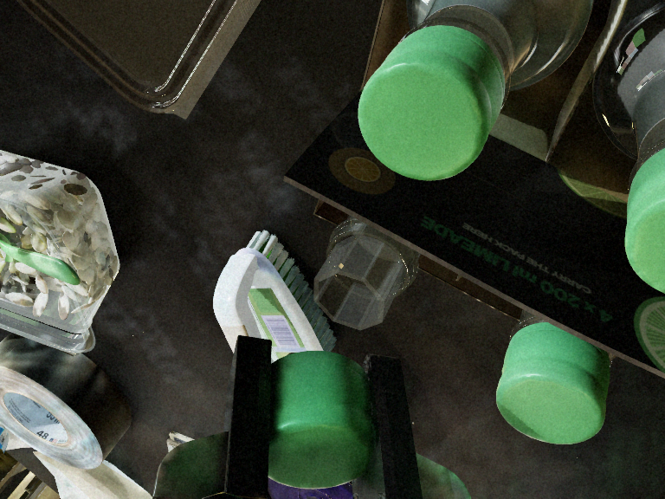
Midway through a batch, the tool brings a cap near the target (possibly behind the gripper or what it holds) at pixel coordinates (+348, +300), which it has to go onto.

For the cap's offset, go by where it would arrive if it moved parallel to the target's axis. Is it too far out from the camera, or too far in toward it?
Too far out from the camera, 2.2 mm.
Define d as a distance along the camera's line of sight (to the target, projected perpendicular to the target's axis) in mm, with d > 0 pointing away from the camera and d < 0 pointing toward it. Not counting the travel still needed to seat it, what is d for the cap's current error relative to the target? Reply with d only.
2.2
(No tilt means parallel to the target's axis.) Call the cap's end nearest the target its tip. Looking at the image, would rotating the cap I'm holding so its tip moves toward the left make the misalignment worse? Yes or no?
Yes
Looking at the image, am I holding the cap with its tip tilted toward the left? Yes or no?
Yes
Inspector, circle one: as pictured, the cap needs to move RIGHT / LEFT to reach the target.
Left
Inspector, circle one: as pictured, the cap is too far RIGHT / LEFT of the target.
Right
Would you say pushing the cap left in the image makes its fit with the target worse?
No
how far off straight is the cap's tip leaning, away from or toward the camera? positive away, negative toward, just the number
+8.5°
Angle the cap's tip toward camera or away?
toward
